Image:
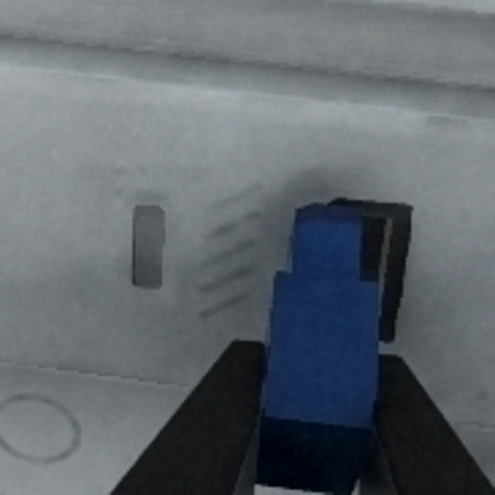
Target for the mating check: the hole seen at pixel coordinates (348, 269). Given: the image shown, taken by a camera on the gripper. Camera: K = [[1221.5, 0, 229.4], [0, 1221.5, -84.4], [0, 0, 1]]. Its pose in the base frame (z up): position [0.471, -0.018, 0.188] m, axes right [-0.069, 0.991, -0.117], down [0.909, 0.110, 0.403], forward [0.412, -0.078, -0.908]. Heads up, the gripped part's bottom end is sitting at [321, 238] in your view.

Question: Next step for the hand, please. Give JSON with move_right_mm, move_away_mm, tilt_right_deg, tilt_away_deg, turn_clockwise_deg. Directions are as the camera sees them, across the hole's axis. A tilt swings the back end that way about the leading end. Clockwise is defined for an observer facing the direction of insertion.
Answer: {"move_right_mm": 3.7, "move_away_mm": 10.5, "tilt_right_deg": -1, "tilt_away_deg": -23, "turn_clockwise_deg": 0}
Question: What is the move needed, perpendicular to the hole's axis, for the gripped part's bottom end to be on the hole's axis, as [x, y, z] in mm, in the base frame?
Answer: [10.2, 4.3, 0.0]
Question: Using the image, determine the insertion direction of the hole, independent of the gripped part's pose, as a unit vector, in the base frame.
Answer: [0.00, 0.00, -1.00]
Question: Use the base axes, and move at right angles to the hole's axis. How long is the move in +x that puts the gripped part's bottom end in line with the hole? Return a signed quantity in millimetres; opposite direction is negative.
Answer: +10.2
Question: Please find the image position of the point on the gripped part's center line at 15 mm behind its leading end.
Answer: [315, 354]
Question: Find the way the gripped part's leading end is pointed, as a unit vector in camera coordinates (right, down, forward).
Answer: [0.10, -0.72, 0.68]
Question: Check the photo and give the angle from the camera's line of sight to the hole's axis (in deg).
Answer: 40
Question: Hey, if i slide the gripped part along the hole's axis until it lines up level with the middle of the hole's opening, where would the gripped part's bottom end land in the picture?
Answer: [324, 203]
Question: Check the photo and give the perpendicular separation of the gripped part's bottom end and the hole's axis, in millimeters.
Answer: 11.1
